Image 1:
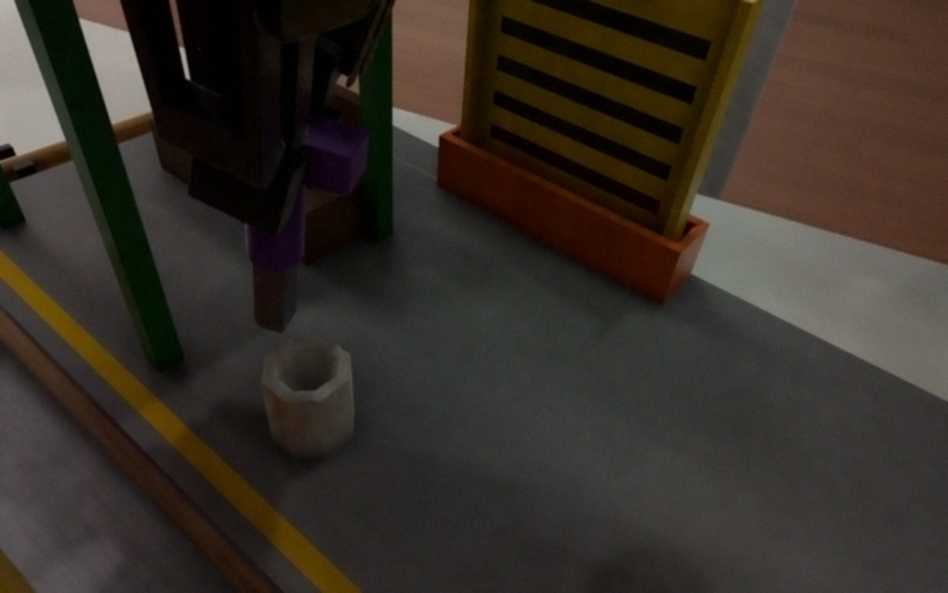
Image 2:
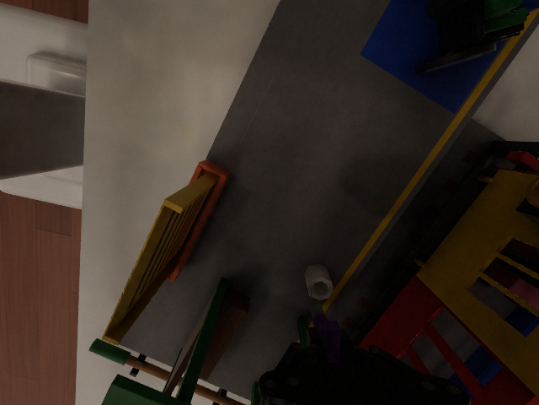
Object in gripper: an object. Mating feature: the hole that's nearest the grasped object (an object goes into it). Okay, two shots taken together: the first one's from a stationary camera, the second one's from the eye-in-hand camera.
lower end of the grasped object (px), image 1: (276, 323)
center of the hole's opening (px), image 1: (306, 367)
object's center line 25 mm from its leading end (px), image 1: (275, 251)
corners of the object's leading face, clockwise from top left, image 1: (268, 311), (293, 318), (283, 336), (257, 329)
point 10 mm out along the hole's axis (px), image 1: (302, 340)
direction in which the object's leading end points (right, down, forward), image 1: [-0.20, 0.70, 0.68]
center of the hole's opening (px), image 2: (320, 289)
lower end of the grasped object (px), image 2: (314, 304)
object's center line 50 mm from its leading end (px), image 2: (327, 344)
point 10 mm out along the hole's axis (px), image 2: (322, 296)
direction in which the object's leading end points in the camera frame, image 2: [0.01, -0.14, 0.99]
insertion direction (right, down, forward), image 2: [0.02, -0.26, 0.96]
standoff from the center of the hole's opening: 0.79 cm
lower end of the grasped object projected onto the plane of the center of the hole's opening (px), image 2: (313, 298)
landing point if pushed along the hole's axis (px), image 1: (279, 344)
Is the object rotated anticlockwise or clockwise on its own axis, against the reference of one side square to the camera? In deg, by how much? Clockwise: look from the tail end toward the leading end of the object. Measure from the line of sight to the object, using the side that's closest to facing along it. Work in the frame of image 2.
Can't tell exactly from this view: somewhere between 32° clockwise and 2° clockwise. A closer look or another angle would help.
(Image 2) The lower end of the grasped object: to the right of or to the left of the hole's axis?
left
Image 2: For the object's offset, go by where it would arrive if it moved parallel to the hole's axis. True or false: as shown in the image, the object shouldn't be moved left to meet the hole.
True
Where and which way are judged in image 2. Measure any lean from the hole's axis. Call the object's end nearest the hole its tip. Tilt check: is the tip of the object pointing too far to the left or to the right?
left
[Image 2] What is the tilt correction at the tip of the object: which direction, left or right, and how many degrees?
Right, 3°
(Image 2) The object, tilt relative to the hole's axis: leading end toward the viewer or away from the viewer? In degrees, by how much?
away, 7°
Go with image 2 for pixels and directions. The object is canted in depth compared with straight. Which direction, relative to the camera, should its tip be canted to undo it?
Toward the camera
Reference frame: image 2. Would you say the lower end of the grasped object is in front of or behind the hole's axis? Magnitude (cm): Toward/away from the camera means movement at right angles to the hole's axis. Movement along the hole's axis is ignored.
behind, 0.78 cm
